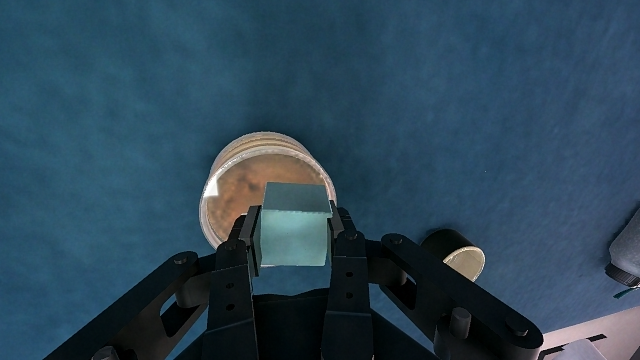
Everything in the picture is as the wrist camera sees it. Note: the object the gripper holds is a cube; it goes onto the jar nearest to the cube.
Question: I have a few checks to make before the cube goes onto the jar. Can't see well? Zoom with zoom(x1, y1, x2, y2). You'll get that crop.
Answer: zoom(110, 40, 400, 330)
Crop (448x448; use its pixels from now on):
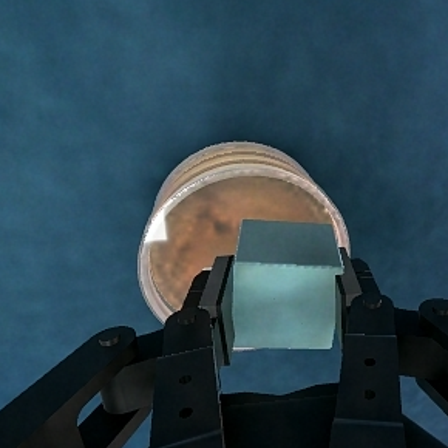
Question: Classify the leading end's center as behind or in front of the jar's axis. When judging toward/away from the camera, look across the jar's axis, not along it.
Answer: In front
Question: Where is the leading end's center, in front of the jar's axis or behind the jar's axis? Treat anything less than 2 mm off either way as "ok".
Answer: In front
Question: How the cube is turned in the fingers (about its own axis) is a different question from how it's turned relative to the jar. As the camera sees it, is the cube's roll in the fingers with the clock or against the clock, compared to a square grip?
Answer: with the clock
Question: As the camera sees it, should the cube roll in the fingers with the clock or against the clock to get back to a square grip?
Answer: against the clock
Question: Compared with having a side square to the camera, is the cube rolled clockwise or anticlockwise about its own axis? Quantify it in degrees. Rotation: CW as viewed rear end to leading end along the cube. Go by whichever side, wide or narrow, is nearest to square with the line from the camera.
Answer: Clockwise, 5.3°
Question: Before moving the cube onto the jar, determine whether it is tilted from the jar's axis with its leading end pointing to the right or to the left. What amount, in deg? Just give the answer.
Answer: Right, 9.9°
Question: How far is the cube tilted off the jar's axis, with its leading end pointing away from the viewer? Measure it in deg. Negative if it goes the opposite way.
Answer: -1.6
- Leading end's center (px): (284, 259)
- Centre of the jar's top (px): (251, 268)
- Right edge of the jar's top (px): (349, 239)
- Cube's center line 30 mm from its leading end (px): (285, 307)
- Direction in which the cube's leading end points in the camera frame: [-0.10, -0.45, 0.89]
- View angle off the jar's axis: 30.7°
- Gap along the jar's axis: 7.9 mm
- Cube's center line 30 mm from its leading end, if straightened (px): (300, 302)
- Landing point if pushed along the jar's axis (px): (281, 250)
